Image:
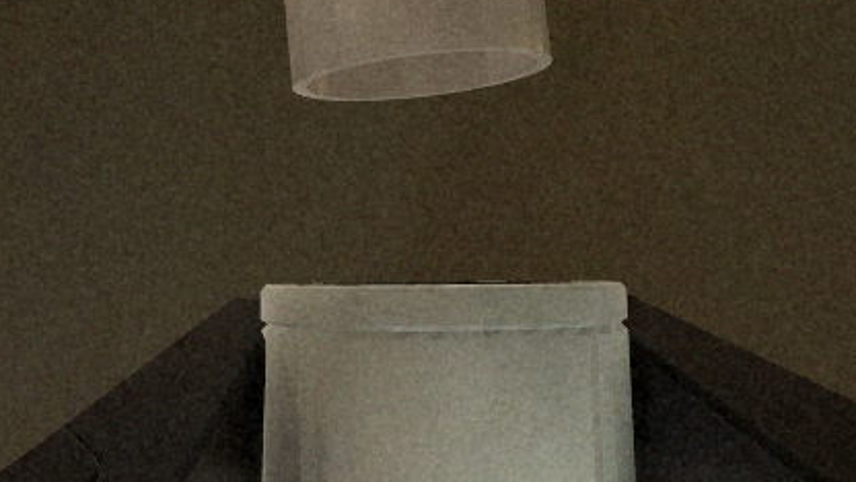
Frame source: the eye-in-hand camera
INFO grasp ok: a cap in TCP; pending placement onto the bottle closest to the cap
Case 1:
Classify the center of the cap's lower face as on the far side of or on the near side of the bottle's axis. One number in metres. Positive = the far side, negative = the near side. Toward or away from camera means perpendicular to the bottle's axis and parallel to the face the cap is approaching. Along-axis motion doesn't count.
-0.0029
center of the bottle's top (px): (421, 77)
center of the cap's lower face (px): (440, 283)
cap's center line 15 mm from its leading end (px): (444, 455)
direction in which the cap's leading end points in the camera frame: [-0.01, -0.99, 0.15]
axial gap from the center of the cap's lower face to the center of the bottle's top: 0.0194 m
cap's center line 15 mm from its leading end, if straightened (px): (458, 454)
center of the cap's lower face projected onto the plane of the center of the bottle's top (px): (417, 72)
